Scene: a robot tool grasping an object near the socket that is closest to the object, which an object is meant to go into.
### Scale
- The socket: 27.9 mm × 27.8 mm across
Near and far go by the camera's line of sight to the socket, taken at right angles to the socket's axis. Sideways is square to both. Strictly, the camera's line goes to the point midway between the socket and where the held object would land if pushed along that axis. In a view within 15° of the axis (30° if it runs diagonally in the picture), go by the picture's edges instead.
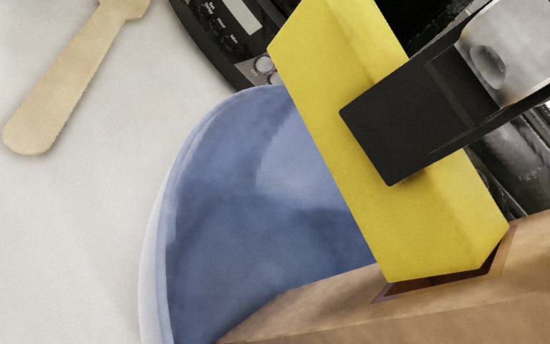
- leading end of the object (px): [448, 256]
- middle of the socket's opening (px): [444, 263]
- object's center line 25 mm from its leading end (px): [403, 176]
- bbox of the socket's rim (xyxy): [382, 231, 504, 297]
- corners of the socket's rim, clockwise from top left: [416, 257], [504, 231], [487, 274], [382, 297]
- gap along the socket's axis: 1 mm
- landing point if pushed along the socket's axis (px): [451, 261]
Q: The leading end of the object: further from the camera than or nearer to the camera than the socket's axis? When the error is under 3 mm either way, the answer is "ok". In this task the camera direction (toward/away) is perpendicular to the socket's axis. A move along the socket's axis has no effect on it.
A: ok
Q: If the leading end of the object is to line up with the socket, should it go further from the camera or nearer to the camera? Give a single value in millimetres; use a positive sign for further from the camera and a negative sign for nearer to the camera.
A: 0
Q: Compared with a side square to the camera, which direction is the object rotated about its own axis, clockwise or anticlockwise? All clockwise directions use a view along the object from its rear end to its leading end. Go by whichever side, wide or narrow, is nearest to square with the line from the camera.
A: clockwise
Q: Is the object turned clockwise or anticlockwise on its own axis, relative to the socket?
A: clockwise
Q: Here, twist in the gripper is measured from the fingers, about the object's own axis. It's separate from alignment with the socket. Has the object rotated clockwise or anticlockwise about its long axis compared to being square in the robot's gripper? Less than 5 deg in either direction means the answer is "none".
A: clockwise
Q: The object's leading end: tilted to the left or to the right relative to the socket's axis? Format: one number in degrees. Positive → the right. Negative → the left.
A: -2
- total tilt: 2 deg
